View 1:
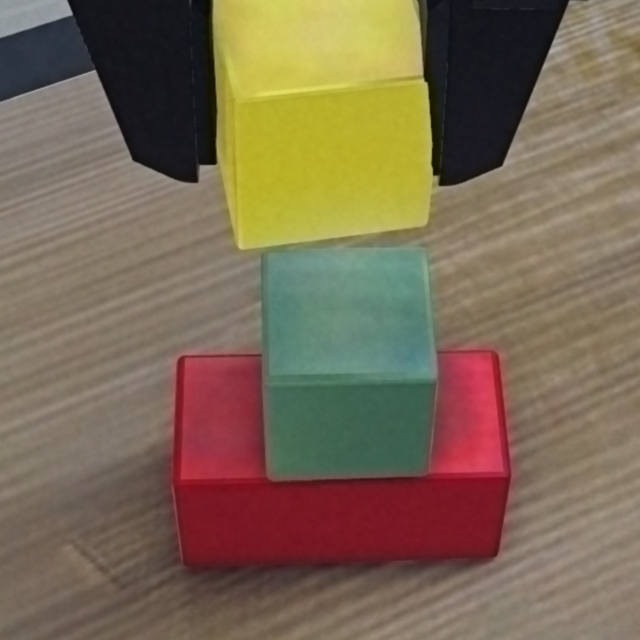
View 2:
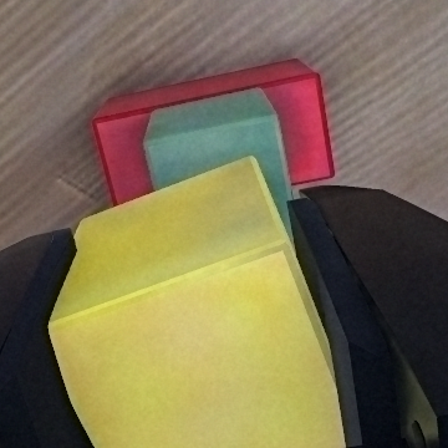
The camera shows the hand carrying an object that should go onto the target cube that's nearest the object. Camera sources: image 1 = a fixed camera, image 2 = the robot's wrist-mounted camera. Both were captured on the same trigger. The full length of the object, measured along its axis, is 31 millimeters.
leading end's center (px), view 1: x=315, y=169
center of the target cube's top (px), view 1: x=347, y=310
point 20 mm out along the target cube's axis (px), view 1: x=349, y=232
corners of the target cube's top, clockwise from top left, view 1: x=260, y=245, x=428, y=242, x=440, y=379, x=261, y=383
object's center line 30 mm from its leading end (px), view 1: x=319, y=20
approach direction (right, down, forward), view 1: [-0.07, 0.61, 0.79]
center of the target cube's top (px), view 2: x=222, y=191
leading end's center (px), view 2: x=199, y=265
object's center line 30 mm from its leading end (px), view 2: x=206, y=393
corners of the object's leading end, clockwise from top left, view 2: x=79, y=218, x=253, y=152, x=314, y=310, x=150, y=366
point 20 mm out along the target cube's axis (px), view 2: x=228, y=230
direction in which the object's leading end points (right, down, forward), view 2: [0.01, -0.28, 0.96]
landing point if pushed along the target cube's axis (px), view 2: x=197, y=191
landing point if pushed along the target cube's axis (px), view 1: x=316, y=306
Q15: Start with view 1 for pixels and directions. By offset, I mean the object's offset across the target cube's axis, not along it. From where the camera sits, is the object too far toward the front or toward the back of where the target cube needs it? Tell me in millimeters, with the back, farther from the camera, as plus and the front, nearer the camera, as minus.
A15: +0.9 mm
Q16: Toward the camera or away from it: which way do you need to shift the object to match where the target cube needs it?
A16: Toward
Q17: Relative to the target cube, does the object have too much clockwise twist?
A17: No.
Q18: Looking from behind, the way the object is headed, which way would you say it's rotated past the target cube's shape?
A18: Counterclockwise.
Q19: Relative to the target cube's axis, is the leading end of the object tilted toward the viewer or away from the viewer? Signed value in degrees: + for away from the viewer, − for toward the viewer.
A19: -0.2
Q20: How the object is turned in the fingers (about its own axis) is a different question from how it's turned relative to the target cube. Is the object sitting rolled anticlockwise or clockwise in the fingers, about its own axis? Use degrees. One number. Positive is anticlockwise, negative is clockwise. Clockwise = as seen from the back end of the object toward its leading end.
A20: 10.1
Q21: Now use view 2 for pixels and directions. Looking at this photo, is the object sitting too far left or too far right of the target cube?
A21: It's sitting too far left.
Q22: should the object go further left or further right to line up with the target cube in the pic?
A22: further right
